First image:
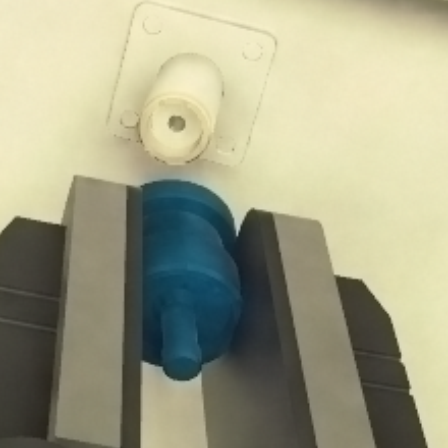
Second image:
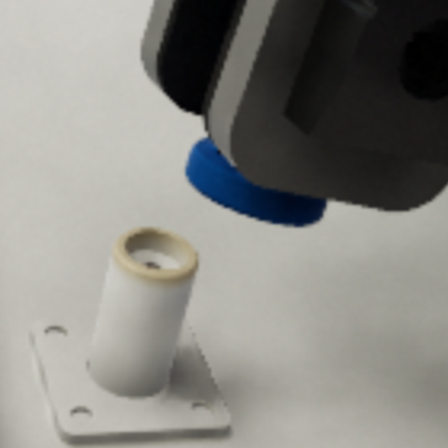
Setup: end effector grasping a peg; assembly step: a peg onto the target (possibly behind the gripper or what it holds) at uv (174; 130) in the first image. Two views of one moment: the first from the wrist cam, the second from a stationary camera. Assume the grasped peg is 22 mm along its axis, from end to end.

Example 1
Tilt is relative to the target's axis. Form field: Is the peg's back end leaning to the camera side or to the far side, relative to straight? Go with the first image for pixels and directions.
The back end leans 10° to the far side.

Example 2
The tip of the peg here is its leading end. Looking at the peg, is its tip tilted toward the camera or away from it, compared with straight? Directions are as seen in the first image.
toward

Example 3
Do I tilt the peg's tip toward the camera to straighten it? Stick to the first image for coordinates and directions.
No.

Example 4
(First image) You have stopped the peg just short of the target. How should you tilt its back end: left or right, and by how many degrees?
Left, 11°

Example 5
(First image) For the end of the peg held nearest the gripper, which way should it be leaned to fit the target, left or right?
left

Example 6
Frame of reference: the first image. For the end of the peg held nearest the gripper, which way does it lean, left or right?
right

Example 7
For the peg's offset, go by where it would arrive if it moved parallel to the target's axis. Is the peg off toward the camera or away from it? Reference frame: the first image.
away

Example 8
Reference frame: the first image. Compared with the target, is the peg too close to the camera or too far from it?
Too far
